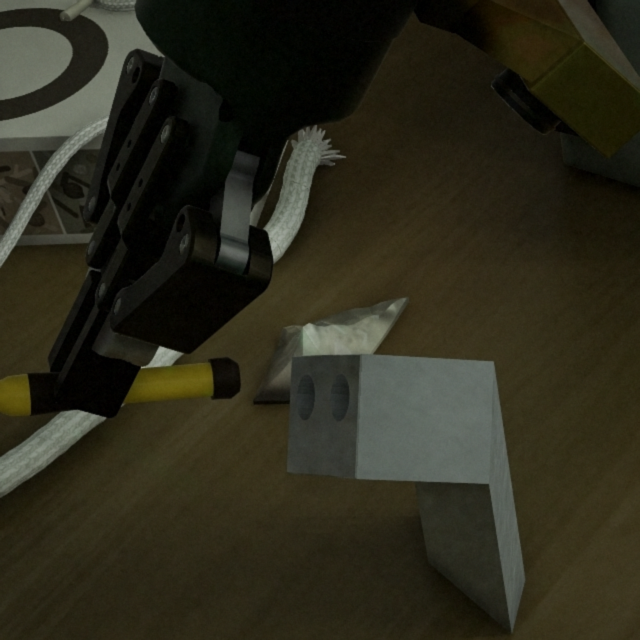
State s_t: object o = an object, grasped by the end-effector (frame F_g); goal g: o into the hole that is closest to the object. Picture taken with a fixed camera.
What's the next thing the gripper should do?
Tilt the object's rear end 8° up in the image and 13° towards the camera, pivoting on its leading end. Shift the object 5.6 mm down in the image and 4.2 mm towards the camera. Then guide it straight in.
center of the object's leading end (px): (238, 377)
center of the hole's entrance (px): (305, 397)
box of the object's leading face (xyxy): [234, 359, 241, 394]
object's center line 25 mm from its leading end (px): (162, 383)
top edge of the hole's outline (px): (306, 374)
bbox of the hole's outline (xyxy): [296, 374, 314, 420]
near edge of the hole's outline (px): (314, 398)
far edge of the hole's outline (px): (296, 396)
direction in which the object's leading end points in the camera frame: [0.98, -0.08, 0.19]
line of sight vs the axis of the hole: 67°
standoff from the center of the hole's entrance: 22.8 mm
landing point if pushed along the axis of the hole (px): (301, 380)
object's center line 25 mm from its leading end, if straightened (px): (166, 373)
